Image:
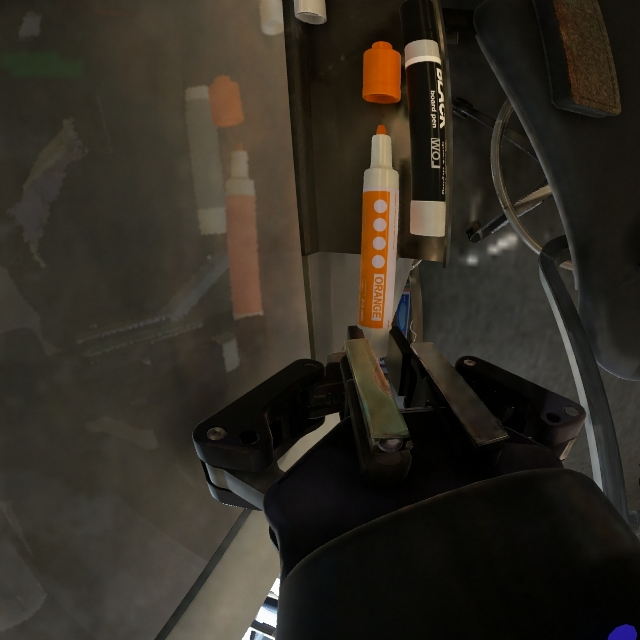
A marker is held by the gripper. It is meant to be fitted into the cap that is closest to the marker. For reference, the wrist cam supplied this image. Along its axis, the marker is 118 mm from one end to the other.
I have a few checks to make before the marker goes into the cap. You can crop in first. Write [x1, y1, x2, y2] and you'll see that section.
[310, 90, 430, 210]
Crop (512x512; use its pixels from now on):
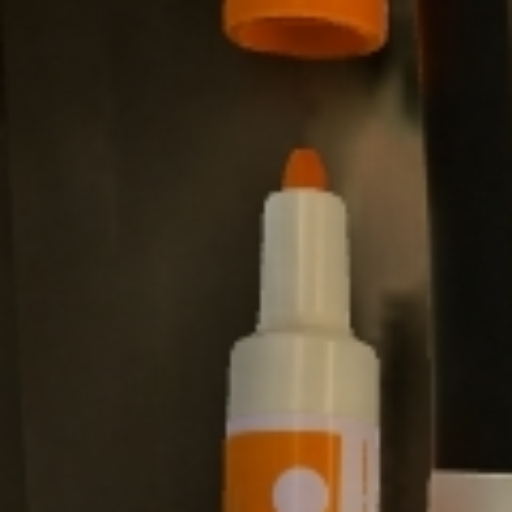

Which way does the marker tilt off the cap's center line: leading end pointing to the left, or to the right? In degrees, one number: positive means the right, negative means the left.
-2

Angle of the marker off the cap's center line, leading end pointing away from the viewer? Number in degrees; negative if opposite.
+10

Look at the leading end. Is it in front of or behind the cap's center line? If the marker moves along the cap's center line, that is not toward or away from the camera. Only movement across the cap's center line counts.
behind

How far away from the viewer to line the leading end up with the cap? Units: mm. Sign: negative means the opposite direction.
-7.0

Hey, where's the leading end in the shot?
[305, 151]

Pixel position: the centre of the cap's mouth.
[304, 38]

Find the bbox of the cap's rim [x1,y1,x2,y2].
[242, 20, 366, 54]

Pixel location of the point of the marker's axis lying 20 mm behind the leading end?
[304, 309]

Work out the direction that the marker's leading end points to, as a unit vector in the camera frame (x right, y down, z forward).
[0.03, -0.97, -0.24]

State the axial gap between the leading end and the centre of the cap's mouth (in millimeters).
12.4

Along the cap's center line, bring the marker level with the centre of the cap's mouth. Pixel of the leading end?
[308, 54]
